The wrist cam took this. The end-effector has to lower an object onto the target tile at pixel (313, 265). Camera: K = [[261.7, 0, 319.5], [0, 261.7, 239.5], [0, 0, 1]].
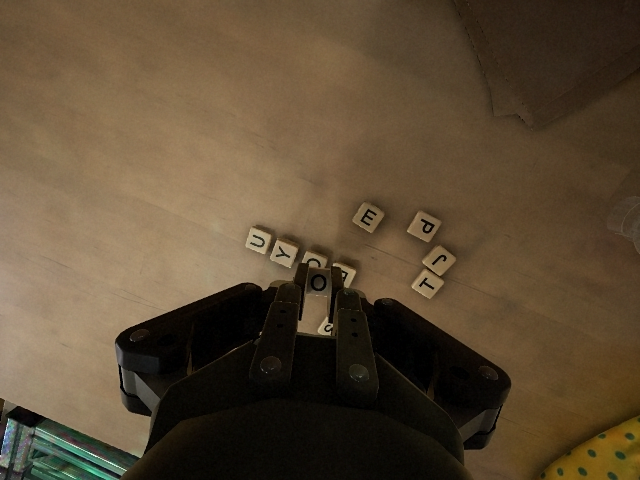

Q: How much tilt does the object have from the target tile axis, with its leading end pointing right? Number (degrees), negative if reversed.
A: -1
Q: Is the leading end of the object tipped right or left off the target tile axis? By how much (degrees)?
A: Left, 1 degree
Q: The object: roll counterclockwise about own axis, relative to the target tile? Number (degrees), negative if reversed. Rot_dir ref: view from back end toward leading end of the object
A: 16
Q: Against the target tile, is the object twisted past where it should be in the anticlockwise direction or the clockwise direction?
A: anticlockwise
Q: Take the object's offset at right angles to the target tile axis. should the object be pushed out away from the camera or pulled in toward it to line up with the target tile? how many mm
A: pushed out away from the camera, 2.6 mm
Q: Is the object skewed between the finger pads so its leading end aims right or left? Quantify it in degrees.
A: Hard to tell from this view: somewhere between 23 degrees left and 14 degrees right. A closer look or another angle would help.
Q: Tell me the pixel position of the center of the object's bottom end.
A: (318, 280)
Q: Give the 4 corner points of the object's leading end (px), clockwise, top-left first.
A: (306, 265), (333, 268), (330, 295), (303, 292)
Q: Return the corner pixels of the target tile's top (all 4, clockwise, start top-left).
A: (306, 250), (328, 259), (319, 279), (298, 270)
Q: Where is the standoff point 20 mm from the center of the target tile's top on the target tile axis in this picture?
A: (309, 274)
